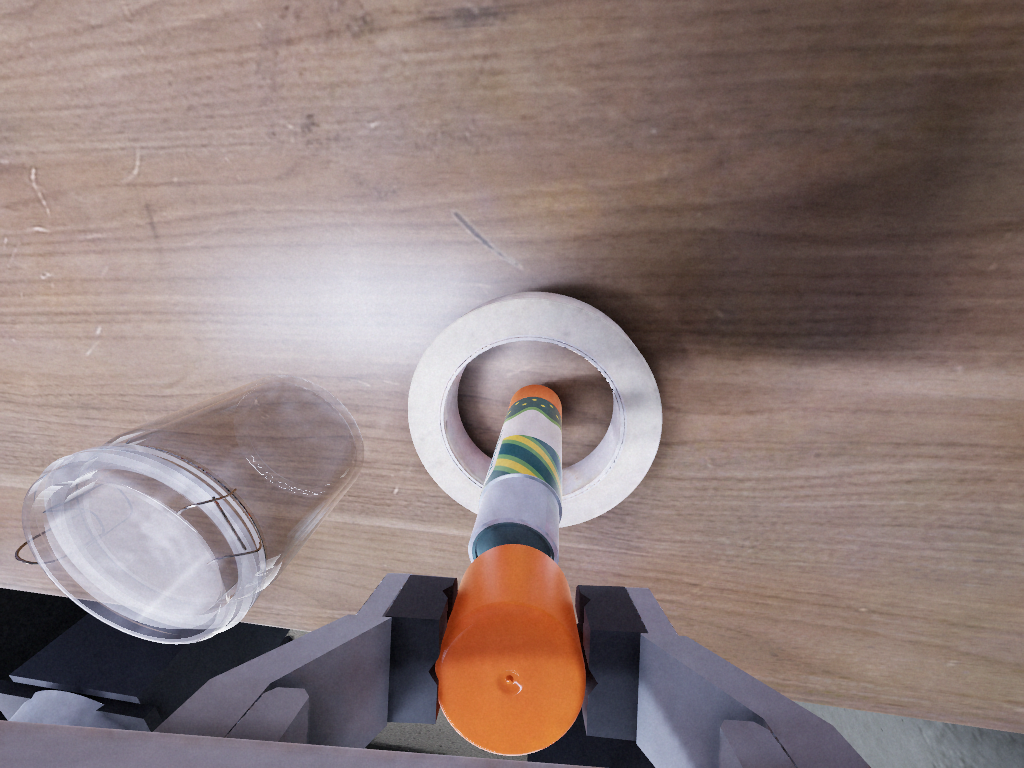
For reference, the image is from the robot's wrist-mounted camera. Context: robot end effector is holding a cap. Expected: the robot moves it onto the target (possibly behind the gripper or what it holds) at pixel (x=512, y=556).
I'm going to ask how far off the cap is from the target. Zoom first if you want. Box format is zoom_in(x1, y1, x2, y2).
zoom_in(320, 378, 710, 768)
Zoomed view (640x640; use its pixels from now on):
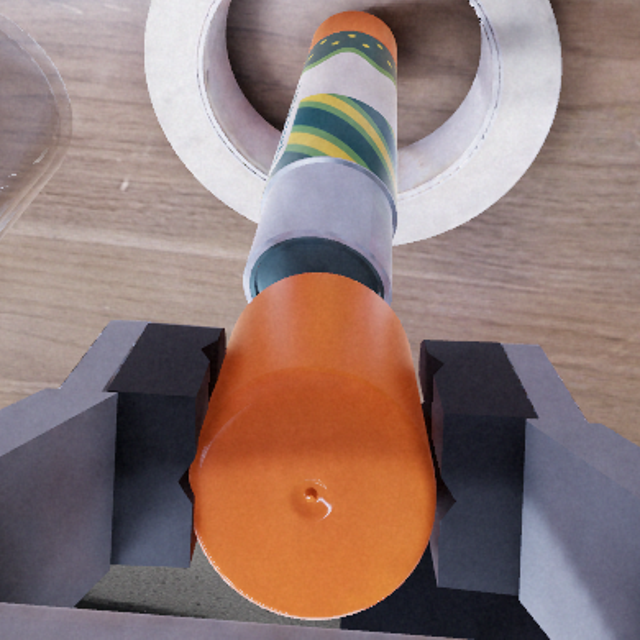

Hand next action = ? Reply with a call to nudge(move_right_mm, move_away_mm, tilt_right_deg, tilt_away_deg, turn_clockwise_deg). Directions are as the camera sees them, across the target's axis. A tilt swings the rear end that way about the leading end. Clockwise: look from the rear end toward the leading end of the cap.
nudge(-2.0, -0.6, -2, 21, 0)

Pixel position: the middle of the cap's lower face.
(318, 364)

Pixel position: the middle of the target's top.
(316, 292)

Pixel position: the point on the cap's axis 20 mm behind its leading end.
(312, 469)

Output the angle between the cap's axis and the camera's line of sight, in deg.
30°

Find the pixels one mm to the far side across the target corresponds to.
4.7

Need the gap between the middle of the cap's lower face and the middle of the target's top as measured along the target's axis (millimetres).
12.3 mm

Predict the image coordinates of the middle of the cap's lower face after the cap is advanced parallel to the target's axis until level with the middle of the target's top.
(327, 297)

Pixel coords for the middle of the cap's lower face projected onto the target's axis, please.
(305, 358)
